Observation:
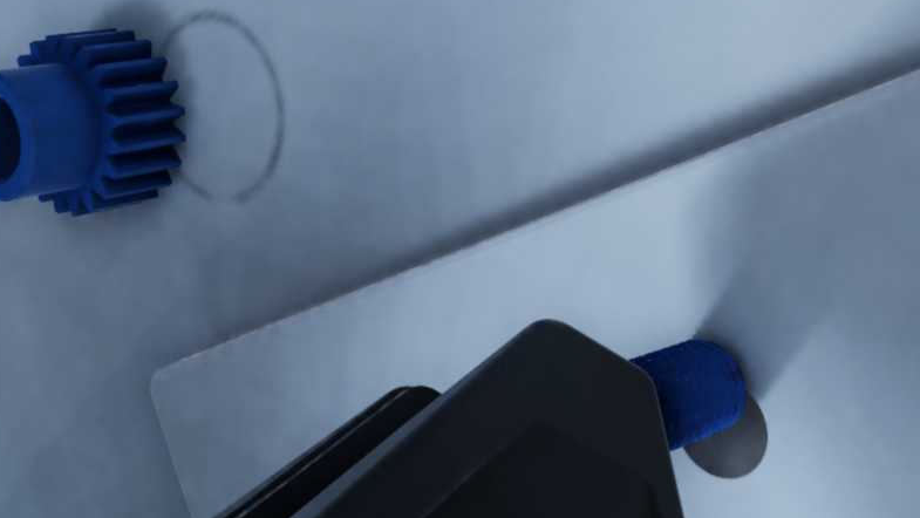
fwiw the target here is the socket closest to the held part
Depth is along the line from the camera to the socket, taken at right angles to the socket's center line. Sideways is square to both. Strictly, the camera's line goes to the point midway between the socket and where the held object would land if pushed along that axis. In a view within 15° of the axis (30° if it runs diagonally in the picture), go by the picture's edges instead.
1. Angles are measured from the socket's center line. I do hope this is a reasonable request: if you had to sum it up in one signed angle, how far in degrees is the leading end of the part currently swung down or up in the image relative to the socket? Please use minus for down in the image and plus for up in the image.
-3°

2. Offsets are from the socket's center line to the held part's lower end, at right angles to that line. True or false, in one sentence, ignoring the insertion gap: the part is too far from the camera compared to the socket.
False, it is not too far from the camera.

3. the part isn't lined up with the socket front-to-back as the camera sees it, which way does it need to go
back, away from the camera

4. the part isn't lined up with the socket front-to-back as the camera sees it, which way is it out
forward, toward the camera

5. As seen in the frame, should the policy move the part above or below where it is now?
Below

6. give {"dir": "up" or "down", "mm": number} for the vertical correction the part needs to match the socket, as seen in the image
{"dir": "down", "mm": 3.9}

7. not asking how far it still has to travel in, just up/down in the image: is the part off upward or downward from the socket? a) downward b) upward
b
